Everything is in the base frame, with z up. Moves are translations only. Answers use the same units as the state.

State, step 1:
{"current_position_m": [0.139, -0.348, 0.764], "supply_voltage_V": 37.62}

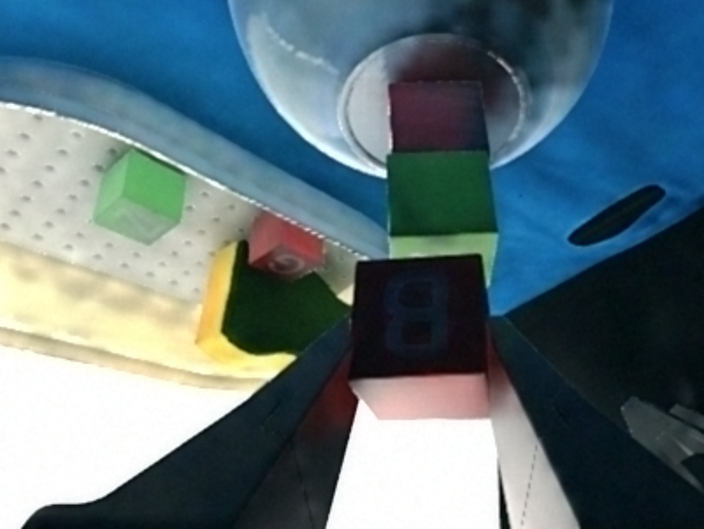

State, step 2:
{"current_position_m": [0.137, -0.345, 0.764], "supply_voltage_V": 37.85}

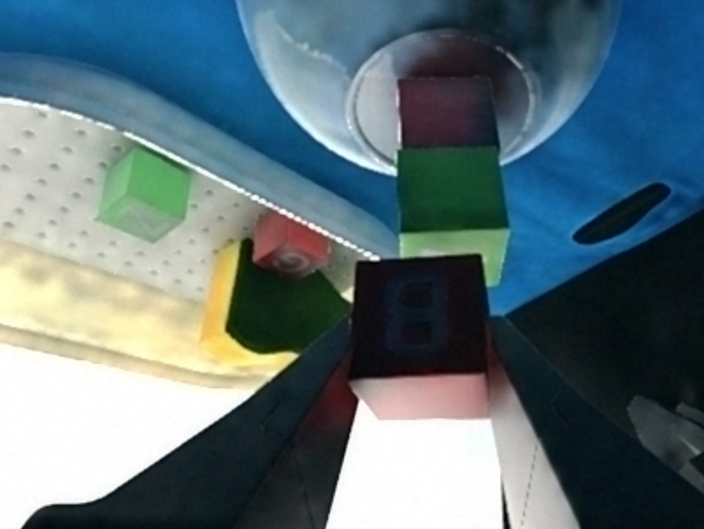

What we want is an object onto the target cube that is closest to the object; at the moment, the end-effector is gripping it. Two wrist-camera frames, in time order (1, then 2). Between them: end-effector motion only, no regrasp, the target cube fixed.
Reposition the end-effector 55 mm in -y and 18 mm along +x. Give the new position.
[0.155, -0.400, 0.764]

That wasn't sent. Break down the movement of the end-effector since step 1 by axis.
[-0.002, 0.003, 0.000]

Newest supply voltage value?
37.85 V
